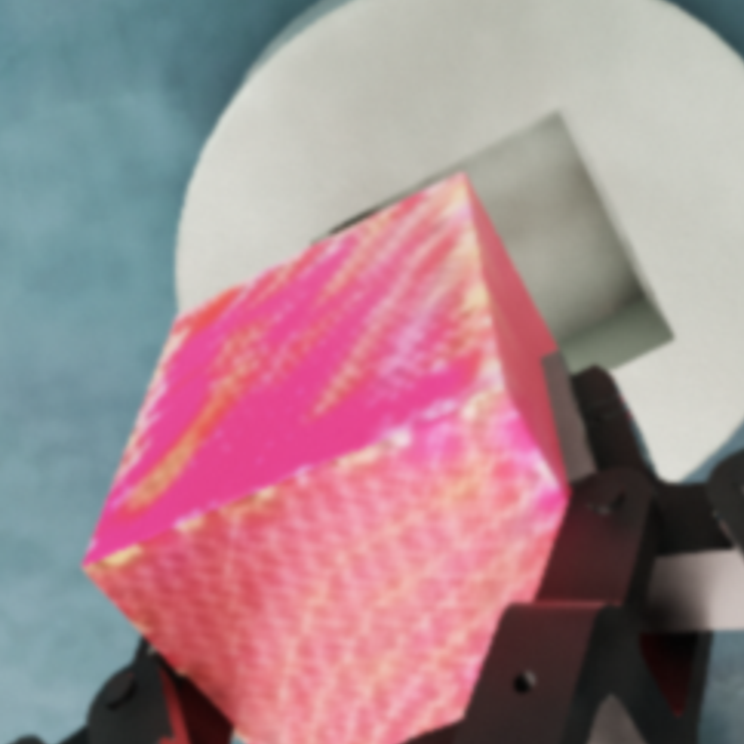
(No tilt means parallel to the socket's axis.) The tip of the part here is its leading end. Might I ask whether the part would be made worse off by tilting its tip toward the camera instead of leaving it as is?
Yes
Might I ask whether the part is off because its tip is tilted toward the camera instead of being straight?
Yes
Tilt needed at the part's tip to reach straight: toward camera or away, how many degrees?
Away, 4°
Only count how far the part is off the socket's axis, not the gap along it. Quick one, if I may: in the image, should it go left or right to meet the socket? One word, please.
right
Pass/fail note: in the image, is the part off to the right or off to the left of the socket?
Off to the left
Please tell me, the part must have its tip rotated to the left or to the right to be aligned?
To the left.
